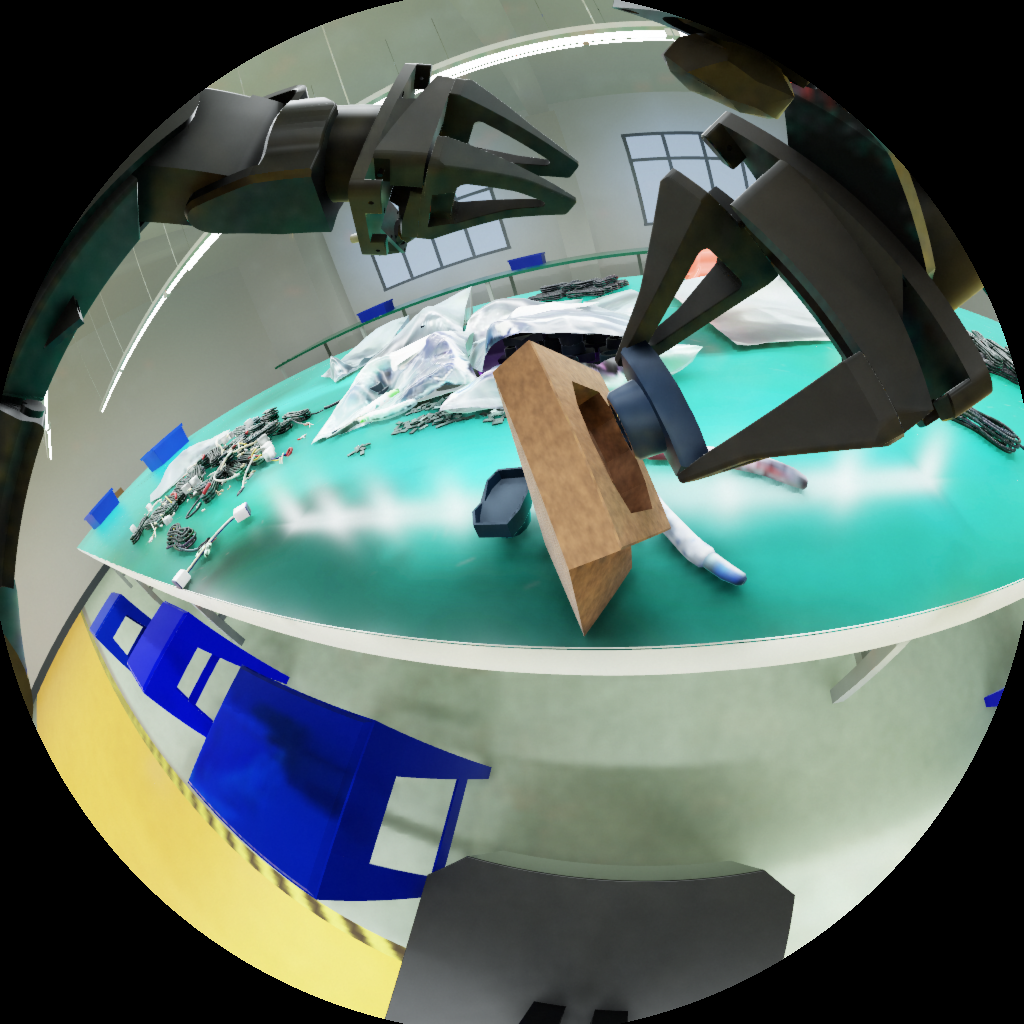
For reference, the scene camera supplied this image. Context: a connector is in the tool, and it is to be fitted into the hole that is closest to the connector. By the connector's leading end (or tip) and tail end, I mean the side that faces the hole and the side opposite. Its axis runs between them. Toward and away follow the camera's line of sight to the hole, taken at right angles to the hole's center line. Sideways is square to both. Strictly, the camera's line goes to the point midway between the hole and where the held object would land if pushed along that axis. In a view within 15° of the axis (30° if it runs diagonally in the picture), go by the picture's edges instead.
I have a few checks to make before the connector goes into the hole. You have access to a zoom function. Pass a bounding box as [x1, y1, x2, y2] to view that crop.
[460, 290, 730, 560]
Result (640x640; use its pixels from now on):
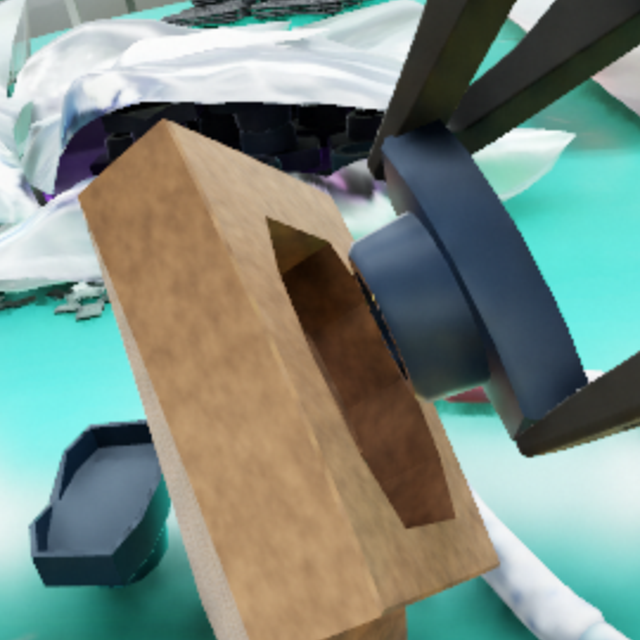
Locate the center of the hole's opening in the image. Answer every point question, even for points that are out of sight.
[365, 367]
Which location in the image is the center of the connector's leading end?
[381, 325]
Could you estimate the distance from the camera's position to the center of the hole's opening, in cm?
14.4 cm
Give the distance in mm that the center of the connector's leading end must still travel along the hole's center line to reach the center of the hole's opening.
7.0 mm
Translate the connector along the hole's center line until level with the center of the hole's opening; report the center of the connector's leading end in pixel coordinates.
[347, 346]
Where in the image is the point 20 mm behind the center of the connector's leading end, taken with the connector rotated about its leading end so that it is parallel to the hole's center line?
[486, 263]
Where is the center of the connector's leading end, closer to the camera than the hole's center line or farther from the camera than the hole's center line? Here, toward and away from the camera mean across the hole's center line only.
closer
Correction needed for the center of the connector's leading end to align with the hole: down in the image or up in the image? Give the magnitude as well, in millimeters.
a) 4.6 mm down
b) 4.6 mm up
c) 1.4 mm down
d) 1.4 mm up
a
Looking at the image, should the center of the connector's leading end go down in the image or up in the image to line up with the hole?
down
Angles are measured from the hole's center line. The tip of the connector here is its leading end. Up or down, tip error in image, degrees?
Up 6°
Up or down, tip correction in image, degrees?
Down 6°
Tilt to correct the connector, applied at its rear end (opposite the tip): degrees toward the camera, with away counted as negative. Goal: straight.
23°
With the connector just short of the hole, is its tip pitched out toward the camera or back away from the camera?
Out toward the camera
